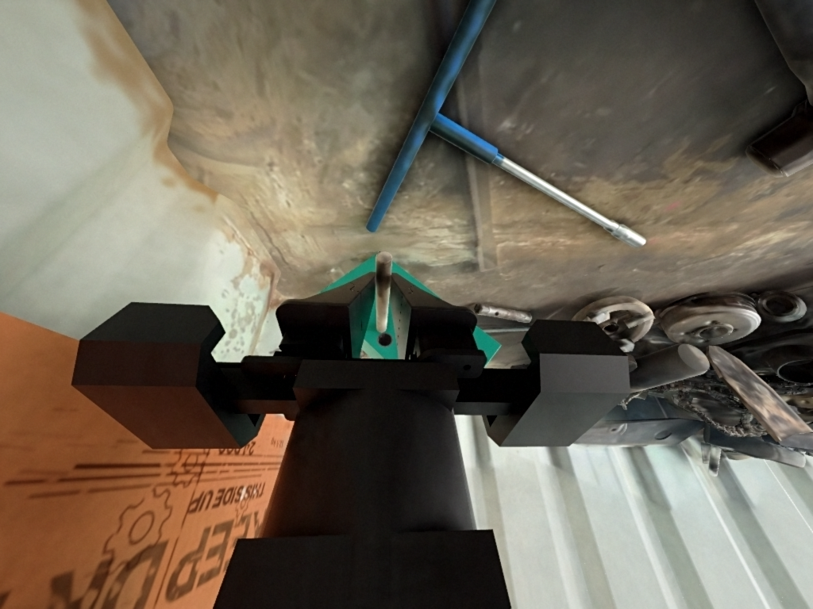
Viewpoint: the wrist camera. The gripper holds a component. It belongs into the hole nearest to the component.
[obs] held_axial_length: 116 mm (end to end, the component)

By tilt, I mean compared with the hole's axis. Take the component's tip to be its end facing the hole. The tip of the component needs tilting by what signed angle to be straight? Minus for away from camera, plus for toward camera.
+5.2°

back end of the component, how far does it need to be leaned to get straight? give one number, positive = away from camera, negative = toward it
+5.2°

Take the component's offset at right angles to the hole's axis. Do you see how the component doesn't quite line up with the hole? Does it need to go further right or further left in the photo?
It needs to go further right.

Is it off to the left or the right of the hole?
left

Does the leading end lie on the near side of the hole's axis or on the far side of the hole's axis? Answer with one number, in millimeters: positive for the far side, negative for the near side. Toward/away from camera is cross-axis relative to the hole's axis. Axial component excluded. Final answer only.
+9.8

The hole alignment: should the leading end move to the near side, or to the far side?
near side

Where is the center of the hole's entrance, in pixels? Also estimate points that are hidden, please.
[384, 339]

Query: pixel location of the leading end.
[381, 328]

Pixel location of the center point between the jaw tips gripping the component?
[384, 276]

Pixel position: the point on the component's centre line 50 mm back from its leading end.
[382, 306]

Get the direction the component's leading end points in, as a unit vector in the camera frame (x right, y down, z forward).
[-0.10, 0.46, 0.88]

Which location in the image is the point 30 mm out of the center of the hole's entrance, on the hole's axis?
[385, 326]

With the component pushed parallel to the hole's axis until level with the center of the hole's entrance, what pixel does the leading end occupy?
[381, 330]
